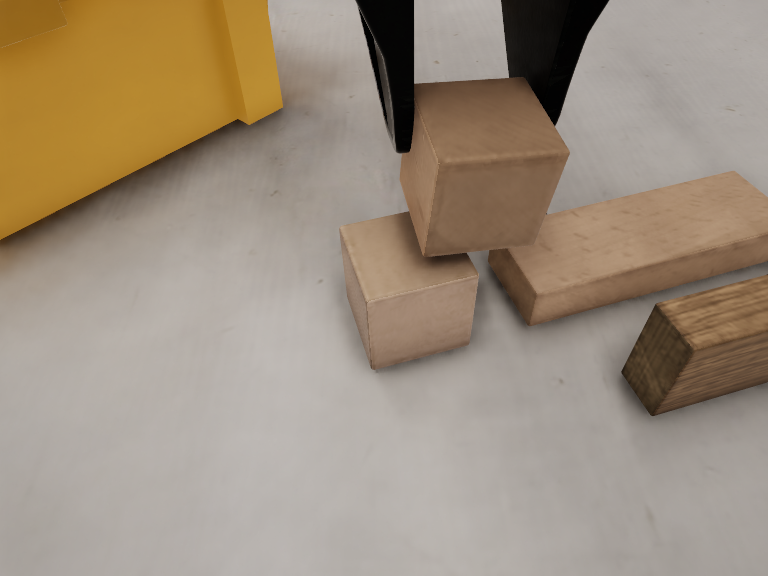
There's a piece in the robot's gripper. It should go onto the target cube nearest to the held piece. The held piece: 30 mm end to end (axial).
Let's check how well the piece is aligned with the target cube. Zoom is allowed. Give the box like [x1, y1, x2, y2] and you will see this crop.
[240, 0, 690, 450]
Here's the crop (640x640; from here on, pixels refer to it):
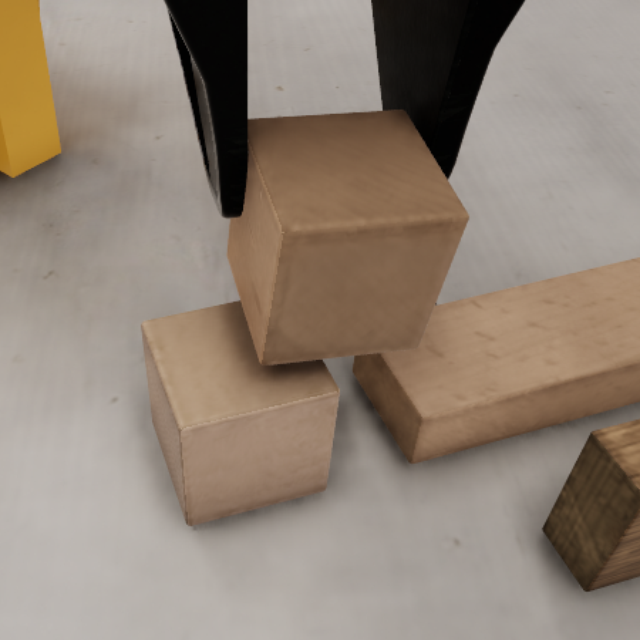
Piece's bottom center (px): [318, 301]
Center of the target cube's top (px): [235, 353]
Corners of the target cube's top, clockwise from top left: [138, 319], [284, 288], [343, 390], [178, 430]
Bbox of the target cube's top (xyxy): [138, 288, 343, 430]
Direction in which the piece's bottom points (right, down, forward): [-0.05, 0.61, 0.79]
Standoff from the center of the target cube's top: 5 mm
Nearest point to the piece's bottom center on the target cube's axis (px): [235, 334]
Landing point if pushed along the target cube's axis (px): [316, 319]

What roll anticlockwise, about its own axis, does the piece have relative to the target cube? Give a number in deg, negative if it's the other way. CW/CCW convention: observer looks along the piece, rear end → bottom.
-5.5

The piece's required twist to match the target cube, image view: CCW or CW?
CCW

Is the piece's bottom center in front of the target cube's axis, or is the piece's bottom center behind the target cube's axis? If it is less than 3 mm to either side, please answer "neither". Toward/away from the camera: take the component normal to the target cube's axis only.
Behind

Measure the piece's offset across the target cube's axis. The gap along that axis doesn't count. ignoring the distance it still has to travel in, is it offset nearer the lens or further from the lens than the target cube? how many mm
further from the lens, 10 mm

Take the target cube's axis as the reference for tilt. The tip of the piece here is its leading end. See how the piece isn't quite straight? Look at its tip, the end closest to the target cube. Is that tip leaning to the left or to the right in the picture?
Left

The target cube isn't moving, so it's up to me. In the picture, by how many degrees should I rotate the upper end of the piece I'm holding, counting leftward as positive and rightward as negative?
5.2°

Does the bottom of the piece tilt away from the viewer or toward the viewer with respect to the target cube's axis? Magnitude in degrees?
Away, 3.9°

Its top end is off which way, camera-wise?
Toward the camera.

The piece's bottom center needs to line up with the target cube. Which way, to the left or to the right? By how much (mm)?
Left, 15 mm

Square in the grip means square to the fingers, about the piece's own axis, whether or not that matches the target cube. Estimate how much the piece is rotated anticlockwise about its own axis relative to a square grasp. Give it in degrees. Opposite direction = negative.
-1.5

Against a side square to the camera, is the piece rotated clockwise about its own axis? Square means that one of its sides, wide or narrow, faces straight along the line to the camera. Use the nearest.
No
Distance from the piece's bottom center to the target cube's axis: 18 mm
